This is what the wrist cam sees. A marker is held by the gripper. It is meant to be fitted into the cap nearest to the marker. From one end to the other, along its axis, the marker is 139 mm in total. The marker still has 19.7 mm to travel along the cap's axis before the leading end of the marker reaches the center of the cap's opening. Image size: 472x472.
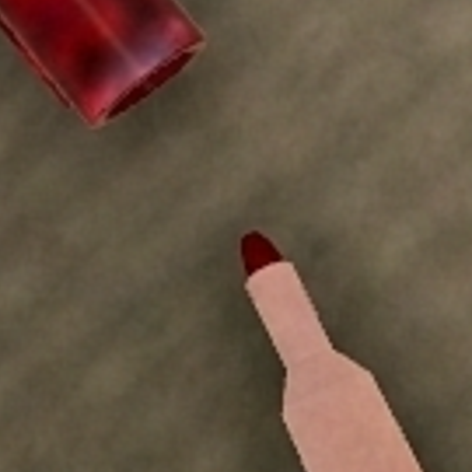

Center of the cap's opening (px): x=150, y=84
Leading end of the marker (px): x=249, y=235
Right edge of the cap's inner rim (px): x=194, y=51
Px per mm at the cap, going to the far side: 1.2
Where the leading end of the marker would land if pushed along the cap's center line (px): x=134, y=91
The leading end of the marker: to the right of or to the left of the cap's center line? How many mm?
Left, 2 mm
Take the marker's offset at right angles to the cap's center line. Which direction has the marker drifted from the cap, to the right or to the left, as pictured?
It has drifted to the left.
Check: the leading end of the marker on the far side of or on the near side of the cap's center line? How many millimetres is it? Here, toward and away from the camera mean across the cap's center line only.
Hard to tell from this view: probably between 13 mm to the near side and 0 mm. I'd look again from closer, or from another side.
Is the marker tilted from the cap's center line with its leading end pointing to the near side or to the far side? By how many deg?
Far side, 18.2°
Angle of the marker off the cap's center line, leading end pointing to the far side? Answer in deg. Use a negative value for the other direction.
+18.2
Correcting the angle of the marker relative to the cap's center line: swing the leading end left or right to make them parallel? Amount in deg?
Left, 11.4°
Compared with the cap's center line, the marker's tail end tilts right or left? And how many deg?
Left, 11.4°
